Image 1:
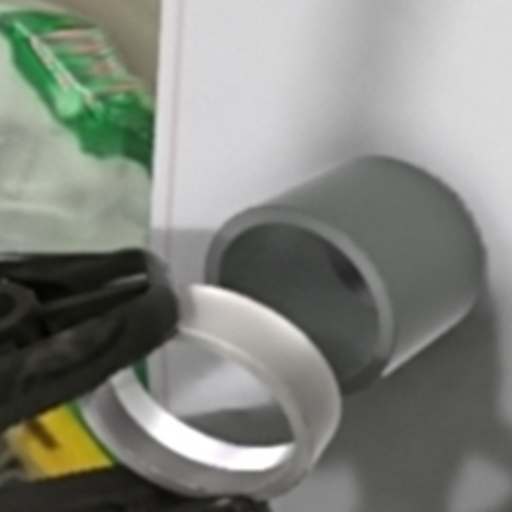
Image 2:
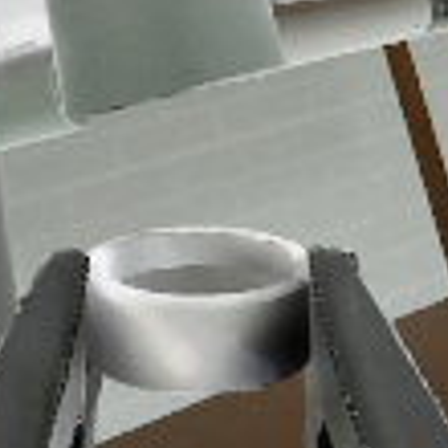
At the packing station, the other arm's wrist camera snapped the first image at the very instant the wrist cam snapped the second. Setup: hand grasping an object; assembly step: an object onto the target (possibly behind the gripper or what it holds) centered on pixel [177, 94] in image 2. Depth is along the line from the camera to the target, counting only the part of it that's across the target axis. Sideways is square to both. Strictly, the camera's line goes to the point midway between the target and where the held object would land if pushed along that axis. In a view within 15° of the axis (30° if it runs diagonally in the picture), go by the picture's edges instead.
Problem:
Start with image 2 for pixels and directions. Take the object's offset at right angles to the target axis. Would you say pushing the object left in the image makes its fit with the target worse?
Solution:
Yes

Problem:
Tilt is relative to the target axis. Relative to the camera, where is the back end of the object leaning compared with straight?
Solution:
Away from the camera

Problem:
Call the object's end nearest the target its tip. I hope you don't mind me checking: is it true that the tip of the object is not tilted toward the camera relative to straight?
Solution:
No

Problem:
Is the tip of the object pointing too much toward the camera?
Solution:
Yes

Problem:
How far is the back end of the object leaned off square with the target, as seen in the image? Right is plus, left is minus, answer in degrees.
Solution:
-13°

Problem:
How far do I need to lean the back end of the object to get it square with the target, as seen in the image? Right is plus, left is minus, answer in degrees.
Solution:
13°

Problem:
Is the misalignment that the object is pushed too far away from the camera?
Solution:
Yes

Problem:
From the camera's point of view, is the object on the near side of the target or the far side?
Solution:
The far side.

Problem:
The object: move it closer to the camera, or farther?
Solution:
Closer
